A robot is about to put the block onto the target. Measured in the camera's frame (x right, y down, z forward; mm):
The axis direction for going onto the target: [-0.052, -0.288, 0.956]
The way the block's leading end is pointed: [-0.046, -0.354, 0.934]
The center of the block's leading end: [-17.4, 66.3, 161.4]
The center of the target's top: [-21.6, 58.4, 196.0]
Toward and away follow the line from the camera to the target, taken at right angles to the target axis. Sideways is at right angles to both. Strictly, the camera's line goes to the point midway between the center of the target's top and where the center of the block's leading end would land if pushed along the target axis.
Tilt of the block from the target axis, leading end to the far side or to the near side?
Near side

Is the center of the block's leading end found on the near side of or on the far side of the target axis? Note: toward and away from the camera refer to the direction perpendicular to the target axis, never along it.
Near side

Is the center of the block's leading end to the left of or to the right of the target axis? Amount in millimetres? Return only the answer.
Right, 2 mm
